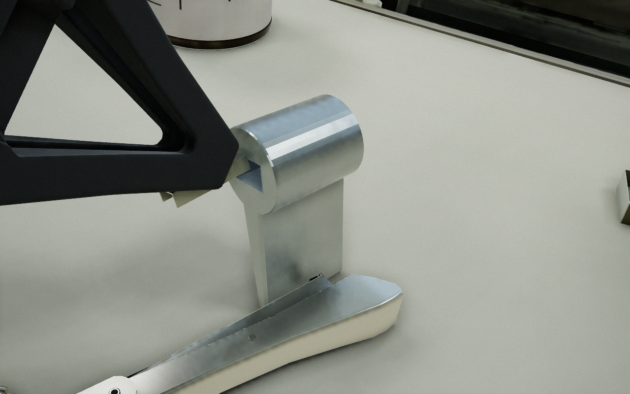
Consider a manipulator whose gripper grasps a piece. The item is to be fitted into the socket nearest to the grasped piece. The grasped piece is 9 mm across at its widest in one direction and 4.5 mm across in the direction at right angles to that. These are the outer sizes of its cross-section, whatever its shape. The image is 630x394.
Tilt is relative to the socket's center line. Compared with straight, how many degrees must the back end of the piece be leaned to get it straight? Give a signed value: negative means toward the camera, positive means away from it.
-2°
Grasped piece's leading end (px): [240, 160]
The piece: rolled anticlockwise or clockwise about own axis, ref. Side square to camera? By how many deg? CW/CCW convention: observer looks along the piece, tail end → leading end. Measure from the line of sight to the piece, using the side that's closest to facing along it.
Clockwise, 22°
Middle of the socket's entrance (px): [247, 171]
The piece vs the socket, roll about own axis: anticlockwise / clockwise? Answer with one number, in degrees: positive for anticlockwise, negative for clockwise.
11
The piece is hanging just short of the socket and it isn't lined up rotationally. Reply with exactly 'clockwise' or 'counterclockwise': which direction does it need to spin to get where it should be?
clockwise
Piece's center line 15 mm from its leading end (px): [197, 181]
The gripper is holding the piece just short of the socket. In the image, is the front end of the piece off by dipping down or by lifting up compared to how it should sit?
up
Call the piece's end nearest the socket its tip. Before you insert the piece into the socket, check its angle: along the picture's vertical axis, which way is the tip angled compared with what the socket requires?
Up
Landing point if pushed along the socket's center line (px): [244, 158]
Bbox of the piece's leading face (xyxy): [229, 151, 250, 169]
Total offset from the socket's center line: 4.4 mm
